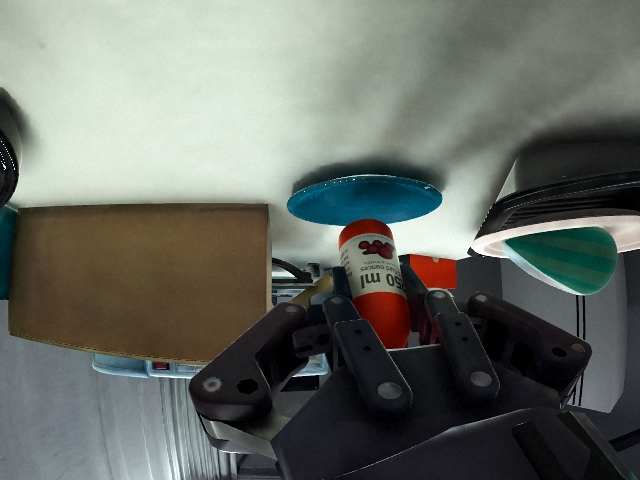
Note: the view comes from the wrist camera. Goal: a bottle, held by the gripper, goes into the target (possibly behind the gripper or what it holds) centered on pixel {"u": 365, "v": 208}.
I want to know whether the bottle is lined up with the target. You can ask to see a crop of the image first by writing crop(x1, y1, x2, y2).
crop(240, 150, 480, 390)
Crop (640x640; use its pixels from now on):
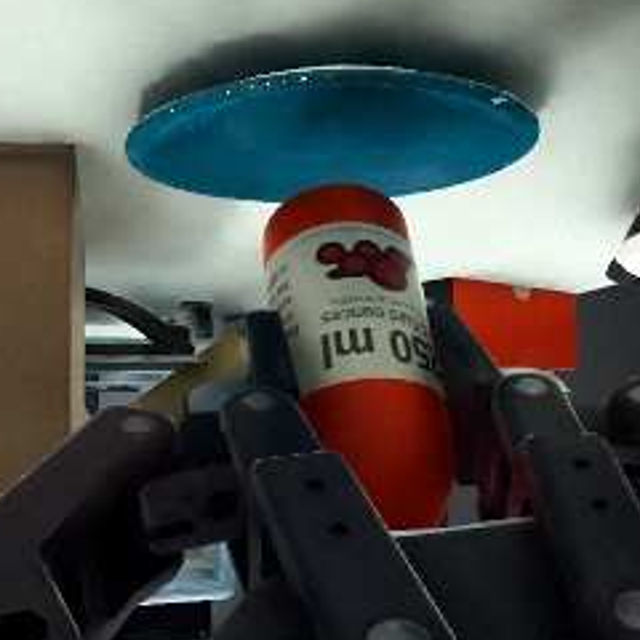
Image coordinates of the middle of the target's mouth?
(333, 156)
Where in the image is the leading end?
(333, 228)
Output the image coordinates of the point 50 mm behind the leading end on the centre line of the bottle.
(360, 413)
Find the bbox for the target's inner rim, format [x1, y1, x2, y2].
[147, 89, 518, 200]
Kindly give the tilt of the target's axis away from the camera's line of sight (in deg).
73 deg
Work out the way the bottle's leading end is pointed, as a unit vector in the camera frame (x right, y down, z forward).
[-0.01, -0.73, 0.69]
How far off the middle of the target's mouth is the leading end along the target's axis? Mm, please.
18 mm
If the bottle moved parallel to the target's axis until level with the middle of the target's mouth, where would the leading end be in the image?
(329, 156)
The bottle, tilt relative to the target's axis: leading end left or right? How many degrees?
left, 5 deg
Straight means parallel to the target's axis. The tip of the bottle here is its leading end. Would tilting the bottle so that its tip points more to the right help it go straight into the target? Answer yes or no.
yes
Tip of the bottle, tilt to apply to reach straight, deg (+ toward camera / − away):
32°
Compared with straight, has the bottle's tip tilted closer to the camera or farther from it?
Farther from the camera.
